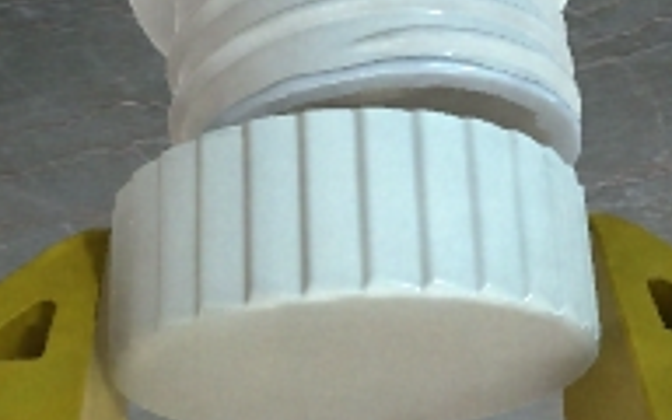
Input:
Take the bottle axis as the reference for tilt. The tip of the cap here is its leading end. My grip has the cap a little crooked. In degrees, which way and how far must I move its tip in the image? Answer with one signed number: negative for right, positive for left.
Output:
4°
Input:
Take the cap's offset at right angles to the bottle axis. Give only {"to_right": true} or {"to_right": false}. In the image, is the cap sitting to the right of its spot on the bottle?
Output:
{"to_right": false}
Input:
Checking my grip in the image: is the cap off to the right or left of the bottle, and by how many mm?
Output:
Left, 3.2 mm
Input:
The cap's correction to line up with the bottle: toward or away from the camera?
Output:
Toward
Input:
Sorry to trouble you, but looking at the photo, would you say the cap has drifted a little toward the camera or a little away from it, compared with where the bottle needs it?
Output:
away
